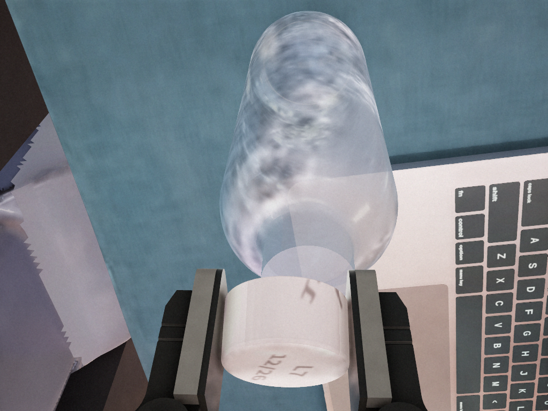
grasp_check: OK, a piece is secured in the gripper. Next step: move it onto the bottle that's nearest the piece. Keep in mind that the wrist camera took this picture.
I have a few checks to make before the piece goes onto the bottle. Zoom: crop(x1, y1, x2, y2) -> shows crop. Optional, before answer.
crop(190, 170, 420, 400)
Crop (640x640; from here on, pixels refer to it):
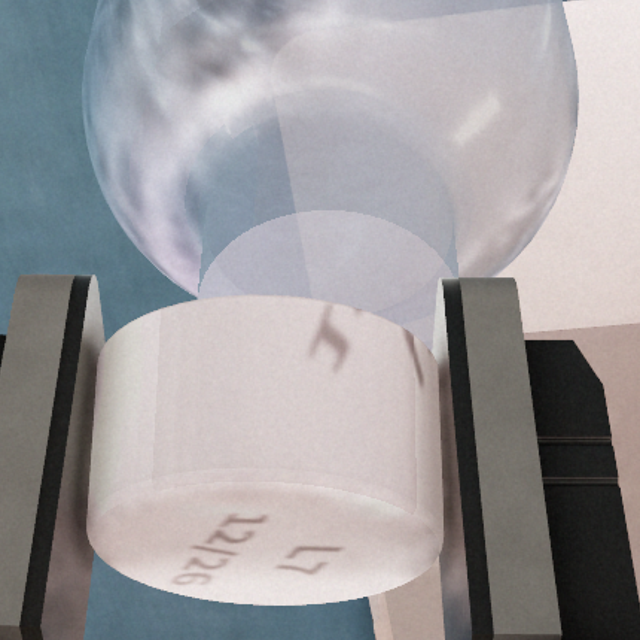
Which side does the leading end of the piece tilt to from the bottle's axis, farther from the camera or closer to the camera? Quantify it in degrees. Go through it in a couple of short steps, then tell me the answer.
Leading end at (267, 373)
10 mm back along its center line: (265, 474)
If it were straight, that would be at (263, 451)
The difference has a component of 28.9 px farther from the camera
At about 7.87 px/mm, that's 28.9 / 7.87 = 3.7 mm
Its back end leans asin(3.7 / 10) = 22° that way, so its leading end points closer to the camera
=> 22° closer
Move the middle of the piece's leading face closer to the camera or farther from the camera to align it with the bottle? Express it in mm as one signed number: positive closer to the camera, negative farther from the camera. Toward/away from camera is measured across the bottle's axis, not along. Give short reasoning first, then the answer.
Leading end at (267, 373), bottle at (328, 315)
Gap along the axis ≈ 8.1 mm
Pushed straight on, it lands at (270, 316)
Its miss has a component of 3.5 px farther from the camera
Scale that way ≈ 7.73 px/mm
Offset = 3.5 / 7.73 = 0.5 mm
=> 0.5
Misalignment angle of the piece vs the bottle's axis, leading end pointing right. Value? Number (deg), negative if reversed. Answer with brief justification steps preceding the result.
Leading end at (267, 373)
10 mm back along its center line: (265, 474)
If it were straight, that would be at (263, 451)
The difference has a component of 1.5 px right
At about 11.09 px/mm, that's 1.5 / 11.09 = 0.1 mm
Its back end leans asin(0.1 / 10) = 1° that way, so its leading end points left
=> -1
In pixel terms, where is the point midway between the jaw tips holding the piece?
(266, 389)
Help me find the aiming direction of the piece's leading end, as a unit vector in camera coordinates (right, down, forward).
[0.04, -0.82, 0.57]
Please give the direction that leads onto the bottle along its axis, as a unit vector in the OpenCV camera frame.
[0.05, -0.56, 0.83]
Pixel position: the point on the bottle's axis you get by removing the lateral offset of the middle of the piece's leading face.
(327, 372)
